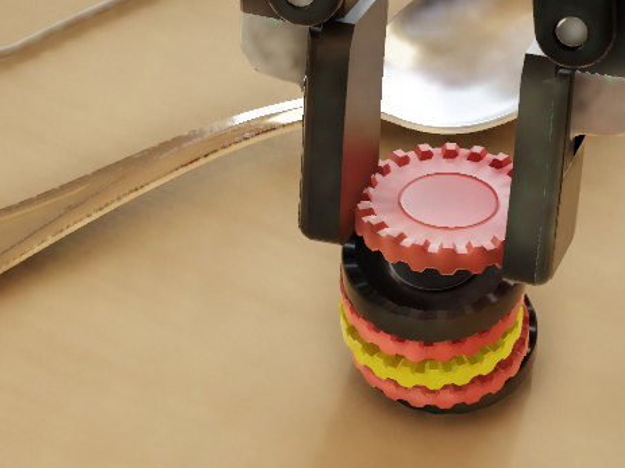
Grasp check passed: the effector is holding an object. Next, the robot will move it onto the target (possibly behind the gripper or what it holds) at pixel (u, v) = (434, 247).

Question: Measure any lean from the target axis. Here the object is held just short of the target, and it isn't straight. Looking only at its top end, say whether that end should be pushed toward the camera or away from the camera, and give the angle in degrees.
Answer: Toward the camera, 14°

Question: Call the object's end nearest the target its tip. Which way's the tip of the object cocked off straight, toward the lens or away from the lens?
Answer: Toward

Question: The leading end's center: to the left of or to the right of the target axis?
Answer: Right

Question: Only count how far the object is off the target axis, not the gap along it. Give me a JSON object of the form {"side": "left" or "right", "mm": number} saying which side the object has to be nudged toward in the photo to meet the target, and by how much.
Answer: {"side": "left", "mm": 2}

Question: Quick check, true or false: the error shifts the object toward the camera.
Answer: True

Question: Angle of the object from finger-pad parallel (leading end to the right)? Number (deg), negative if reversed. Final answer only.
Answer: 0

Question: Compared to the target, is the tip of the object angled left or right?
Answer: Left.

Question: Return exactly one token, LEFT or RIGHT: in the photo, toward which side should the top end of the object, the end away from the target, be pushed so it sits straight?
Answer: LEFT
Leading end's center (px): [448, 220]
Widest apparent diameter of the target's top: 188 px
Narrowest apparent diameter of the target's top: 142 px
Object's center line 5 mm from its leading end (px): [449, 195]
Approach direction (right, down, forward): [0.08, 0.64, 0.76]
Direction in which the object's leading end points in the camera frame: [0.01, 0.81, 0.58]
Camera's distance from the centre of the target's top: 38.4 cm
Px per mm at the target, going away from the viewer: 4.5
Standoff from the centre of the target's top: 9 mm
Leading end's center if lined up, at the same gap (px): [433, 214]
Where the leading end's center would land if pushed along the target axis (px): [449, 253]
